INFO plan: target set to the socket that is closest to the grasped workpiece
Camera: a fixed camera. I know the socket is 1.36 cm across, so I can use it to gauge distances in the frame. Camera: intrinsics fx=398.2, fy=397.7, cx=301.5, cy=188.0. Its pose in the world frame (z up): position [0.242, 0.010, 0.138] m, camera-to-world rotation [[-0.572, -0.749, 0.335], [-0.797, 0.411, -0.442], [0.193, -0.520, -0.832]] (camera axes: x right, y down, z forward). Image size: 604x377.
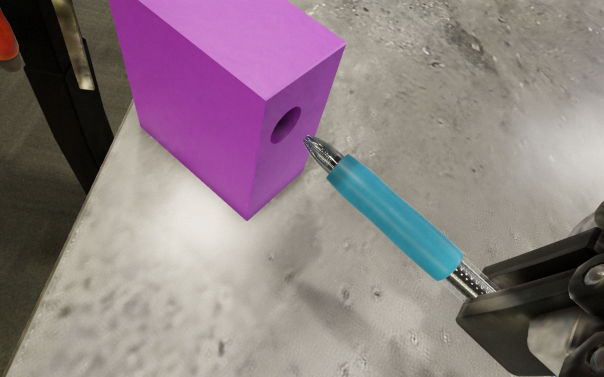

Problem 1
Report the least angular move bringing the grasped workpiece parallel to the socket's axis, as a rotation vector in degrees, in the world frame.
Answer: [-2, 7, -2]

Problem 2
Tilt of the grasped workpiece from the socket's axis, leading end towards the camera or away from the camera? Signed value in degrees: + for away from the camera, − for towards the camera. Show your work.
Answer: If it were straight, the grasped workpiece would be seen about 73° from end-on
It's seen about 80° from end-on
Its tail end leans 80 - 73 = 7° away from the camera, so its leading end points towards the camera
Answer: -7

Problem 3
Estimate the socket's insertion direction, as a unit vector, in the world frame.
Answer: [0.97, 0.25, 0.00]

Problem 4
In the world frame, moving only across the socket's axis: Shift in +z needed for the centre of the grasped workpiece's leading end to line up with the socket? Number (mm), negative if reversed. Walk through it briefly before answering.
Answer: Move down in the image ≈ 0.8 mm, along [-0.19, 0.77, -0.61]
Move away from the camera ≈ 1.4 mm, along [0.15, -0.59, -0.79]
z: 0.8 × -0.61 + 1.4 × -0.79 = -1.6 mm
Answer: -1.6

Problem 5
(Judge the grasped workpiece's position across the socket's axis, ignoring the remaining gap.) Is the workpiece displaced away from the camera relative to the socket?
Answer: No

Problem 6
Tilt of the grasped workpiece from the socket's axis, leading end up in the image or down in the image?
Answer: up

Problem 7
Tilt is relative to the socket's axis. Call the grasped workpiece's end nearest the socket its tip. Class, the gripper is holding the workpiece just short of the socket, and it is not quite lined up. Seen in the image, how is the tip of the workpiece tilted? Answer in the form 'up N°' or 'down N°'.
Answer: up 3°

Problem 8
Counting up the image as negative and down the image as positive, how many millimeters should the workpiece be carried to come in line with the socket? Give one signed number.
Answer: +0.8 mm

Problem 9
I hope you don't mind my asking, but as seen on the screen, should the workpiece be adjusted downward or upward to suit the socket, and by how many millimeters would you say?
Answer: Downward, 0.8 mm

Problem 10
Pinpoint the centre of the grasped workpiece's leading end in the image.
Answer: [305, 138]

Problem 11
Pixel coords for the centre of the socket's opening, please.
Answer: [286, 125]

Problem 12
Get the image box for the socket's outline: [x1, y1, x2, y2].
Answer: [270, 106, 301, 143]

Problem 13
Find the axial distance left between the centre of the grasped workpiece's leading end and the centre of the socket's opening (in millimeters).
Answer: 7.6

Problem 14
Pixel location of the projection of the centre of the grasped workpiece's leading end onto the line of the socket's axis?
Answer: [305, 140]

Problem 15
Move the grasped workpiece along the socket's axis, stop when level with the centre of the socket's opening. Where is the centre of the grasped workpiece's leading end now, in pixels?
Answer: [286, 122]
